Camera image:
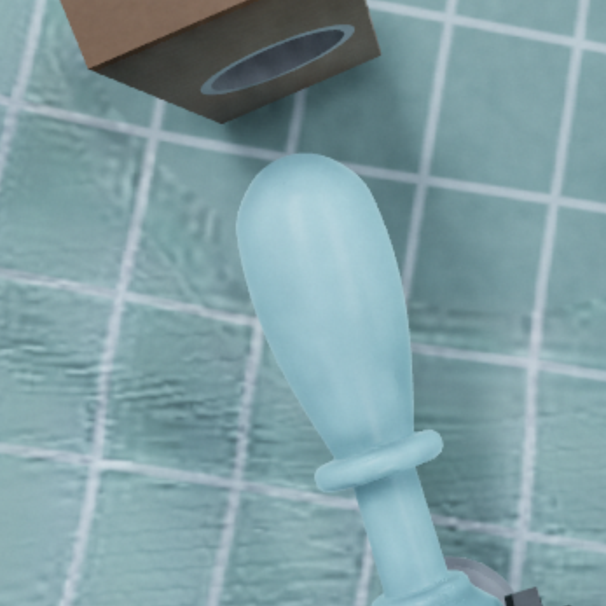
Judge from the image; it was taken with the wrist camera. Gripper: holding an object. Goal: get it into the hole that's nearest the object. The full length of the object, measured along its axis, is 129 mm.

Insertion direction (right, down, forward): [-0.39, -0.92, 0.06]

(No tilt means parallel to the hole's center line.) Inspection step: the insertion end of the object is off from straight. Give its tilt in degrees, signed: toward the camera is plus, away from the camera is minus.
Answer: -9°

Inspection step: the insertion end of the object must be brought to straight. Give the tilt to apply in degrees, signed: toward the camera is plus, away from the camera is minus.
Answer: 9°
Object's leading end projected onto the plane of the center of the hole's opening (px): (248,63)
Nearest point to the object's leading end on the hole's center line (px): (316,150)
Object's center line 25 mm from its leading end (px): (320,266)
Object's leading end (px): (287,157)
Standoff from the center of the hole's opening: 22.5 mm
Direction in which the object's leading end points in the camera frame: [-0.30, -0.93, 0.22]
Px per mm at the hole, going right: 4.3
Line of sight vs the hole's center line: 78°

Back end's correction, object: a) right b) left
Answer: a

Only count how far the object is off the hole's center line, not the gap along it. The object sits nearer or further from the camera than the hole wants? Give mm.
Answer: Nearer, 9.6 mm.

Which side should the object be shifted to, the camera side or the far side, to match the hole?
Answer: The far side, 9.6 mm.
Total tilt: 11°
